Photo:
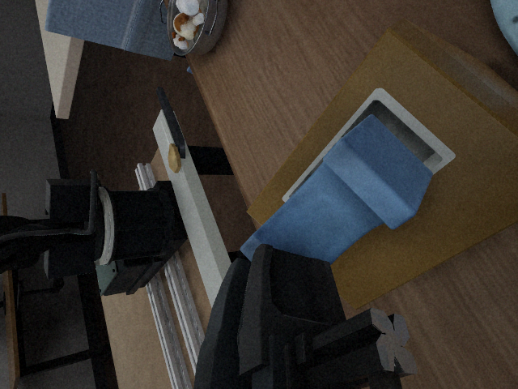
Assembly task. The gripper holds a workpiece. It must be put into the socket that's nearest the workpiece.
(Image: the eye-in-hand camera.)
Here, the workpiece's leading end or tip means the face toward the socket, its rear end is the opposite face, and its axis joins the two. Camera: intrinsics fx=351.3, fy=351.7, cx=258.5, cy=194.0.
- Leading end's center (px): (343, 197)
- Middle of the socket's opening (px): (354, 181)
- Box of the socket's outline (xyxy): [286, 97, 446, 243]
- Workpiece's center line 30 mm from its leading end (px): (316, 235)
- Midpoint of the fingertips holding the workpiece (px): (271, 259)
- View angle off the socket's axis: 33°
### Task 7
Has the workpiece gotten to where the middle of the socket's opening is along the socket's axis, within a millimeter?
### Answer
No
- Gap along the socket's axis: 21 mm
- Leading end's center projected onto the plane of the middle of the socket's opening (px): (359, 173)
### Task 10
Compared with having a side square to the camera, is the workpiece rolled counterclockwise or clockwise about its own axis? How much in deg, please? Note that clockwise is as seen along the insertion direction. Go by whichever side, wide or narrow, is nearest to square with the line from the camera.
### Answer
Clockwise, 10°
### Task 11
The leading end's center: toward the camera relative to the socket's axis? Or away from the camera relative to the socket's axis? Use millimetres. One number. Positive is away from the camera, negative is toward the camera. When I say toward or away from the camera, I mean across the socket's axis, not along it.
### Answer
-5
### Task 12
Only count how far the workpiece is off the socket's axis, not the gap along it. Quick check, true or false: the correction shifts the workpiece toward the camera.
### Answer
False
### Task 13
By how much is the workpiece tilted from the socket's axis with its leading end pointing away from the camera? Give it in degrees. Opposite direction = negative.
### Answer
5
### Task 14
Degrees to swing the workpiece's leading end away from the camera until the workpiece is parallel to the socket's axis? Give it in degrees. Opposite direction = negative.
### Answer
-5
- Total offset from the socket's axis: 5 mm
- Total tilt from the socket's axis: 5°
